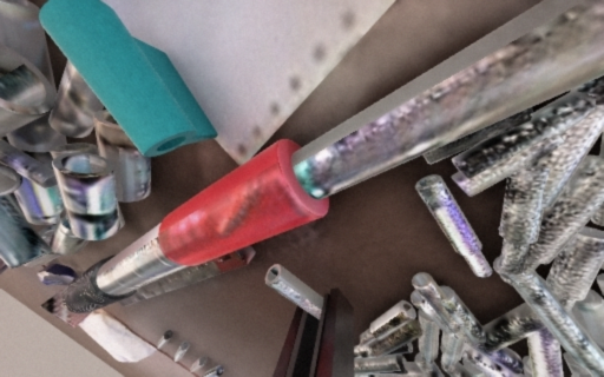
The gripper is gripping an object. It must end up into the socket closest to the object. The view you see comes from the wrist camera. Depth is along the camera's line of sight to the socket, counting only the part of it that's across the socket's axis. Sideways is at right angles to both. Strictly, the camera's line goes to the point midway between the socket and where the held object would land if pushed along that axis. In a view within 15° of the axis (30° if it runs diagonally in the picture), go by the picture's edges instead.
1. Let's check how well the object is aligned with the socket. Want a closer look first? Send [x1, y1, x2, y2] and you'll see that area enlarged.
[120, 0, 470, 350]
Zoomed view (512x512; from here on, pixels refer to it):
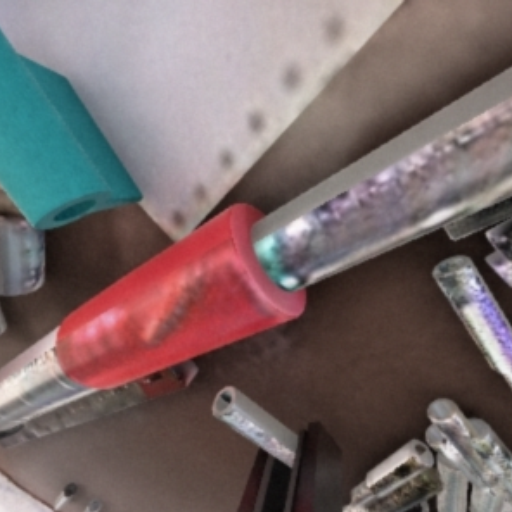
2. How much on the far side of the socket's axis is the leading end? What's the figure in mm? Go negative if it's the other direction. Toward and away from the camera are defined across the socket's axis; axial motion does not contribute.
-2.2
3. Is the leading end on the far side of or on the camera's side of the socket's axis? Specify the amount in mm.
2.2 mm to the camera's side
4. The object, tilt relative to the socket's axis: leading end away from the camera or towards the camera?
towards
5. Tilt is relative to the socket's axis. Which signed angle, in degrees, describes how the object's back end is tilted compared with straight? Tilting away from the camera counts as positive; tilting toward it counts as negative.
+10°
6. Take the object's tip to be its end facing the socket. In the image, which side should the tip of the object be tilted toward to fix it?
Right
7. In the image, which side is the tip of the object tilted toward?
Left
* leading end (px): [223, 400]
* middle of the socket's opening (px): [75, 210]
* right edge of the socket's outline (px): [97, 200]
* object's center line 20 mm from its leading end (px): [266, 431]
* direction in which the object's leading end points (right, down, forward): [-0.59, -0.67, -0.46]
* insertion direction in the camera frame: [-0.49, -0.84, -0.23]
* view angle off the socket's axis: 77 deg
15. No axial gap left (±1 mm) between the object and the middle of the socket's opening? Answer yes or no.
no
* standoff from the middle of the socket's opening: 60.0 mm
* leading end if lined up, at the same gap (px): [215, 402]
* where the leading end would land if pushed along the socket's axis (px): [82, 204]
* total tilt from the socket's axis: 17 deg
